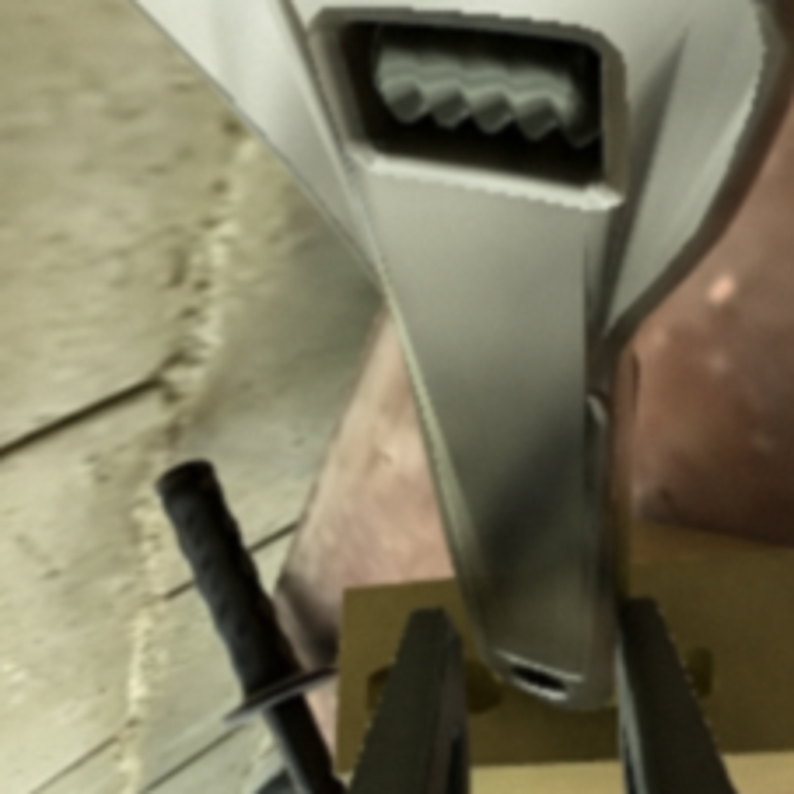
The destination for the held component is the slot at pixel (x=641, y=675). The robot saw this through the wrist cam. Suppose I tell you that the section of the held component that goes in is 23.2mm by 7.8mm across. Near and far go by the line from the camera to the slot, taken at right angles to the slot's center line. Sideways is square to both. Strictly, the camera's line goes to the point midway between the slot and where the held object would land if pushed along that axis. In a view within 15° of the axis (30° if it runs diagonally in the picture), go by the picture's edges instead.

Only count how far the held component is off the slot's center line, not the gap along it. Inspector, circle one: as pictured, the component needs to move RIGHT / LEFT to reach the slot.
Right
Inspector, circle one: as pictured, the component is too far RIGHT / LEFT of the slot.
Left
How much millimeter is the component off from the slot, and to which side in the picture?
15 mm to the left
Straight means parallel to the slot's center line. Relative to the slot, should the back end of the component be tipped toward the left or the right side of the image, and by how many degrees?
Toward the left side, 8 degrees
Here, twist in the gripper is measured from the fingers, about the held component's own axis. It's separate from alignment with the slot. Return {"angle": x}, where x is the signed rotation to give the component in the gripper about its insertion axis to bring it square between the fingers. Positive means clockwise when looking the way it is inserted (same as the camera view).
{"angle": -23}
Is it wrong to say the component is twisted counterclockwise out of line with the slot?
Yes
